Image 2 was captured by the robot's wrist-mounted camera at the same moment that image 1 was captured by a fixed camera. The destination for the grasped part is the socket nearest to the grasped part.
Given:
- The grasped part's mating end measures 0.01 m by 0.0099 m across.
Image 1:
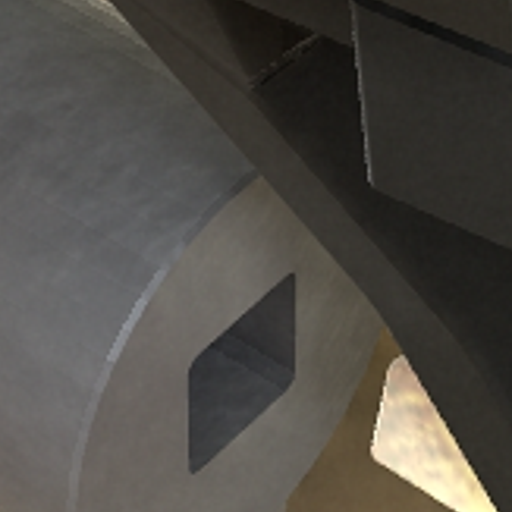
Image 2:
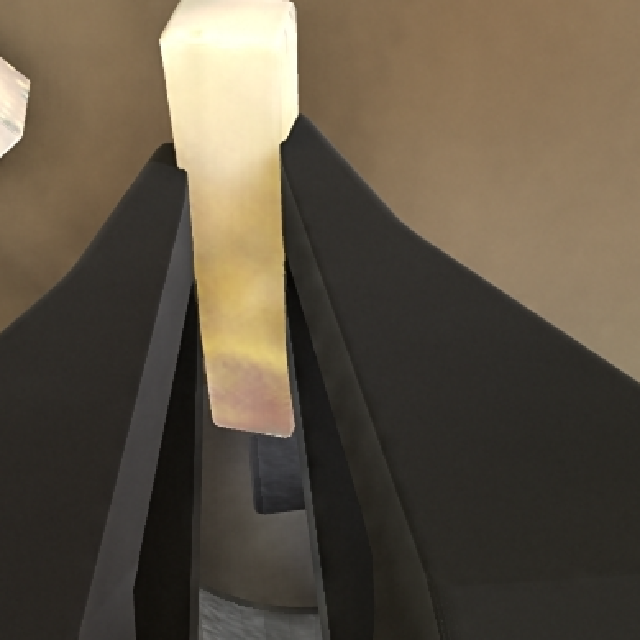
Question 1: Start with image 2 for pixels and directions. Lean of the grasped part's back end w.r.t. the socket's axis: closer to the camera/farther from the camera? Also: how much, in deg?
1 degree farther
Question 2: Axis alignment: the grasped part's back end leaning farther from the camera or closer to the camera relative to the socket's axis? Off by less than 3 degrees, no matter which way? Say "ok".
ok
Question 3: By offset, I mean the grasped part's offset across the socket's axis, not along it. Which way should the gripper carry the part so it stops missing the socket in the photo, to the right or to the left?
It should carry it to the right.
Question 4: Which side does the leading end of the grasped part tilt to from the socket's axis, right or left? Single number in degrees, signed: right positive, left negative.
0
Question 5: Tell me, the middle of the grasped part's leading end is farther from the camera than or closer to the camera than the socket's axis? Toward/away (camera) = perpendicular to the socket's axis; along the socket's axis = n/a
closer
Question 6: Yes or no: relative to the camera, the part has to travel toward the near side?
No
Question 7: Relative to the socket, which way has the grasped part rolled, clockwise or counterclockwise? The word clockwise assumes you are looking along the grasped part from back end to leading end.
clockwise
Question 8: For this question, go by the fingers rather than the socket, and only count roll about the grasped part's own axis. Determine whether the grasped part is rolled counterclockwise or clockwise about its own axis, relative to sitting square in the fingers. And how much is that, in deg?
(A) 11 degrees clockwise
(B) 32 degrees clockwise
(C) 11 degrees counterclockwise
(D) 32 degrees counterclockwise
A
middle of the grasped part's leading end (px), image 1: (408, 387)
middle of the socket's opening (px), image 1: (242, 373)
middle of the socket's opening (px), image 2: (306, 467)
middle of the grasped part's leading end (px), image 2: (260, 408)
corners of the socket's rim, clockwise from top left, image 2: (247, 433), (354, 422), (370, 503), (254, 515)
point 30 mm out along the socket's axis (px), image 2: (295, 265)
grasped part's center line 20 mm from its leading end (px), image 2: (250, 261)
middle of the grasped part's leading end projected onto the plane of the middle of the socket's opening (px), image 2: (267, 489)
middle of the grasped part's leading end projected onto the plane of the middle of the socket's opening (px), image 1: (281, 314)
